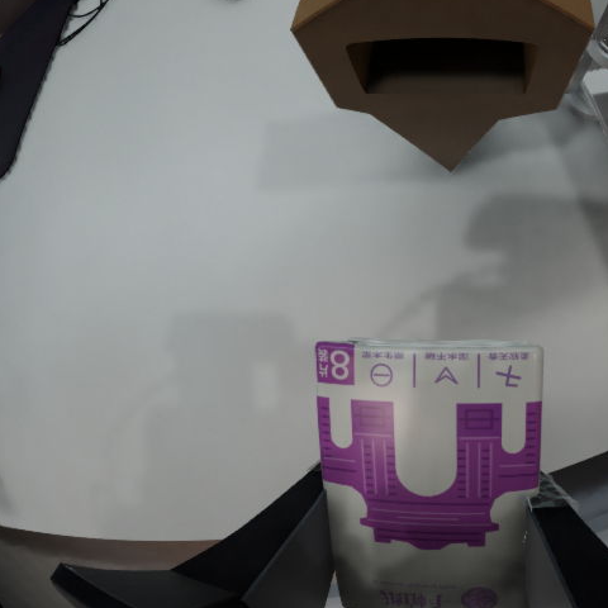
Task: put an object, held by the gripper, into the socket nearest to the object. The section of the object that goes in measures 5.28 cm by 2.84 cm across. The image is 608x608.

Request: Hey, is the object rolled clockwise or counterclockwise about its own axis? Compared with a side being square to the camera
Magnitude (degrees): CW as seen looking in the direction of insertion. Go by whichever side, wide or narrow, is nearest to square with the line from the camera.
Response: Counterclockwise, 6°

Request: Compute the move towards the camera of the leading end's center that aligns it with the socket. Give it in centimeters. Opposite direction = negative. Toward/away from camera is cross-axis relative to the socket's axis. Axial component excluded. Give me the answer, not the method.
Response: -0.29

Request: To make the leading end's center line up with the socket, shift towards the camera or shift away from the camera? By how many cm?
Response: Away, 0.29 cm

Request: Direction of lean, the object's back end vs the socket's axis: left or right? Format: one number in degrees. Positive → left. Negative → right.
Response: -1

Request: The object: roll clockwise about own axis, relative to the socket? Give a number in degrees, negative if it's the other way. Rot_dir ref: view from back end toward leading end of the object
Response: -1

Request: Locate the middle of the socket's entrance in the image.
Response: x=442, y=67

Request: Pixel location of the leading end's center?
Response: x=430, y=340

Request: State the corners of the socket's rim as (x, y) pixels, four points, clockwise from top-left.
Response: x=342, y=43, x=541, y=42, x=525, y=95, x=364, y=94

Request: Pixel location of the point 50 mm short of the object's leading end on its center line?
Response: x=434, y=521

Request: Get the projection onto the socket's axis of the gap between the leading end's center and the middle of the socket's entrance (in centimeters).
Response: 7.87 cm

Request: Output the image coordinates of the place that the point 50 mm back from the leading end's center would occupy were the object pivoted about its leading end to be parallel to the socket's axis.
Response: x=432, y=520

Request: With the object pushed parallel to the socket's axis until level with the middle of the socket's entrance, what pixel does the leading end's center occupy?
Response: x=442, y=62
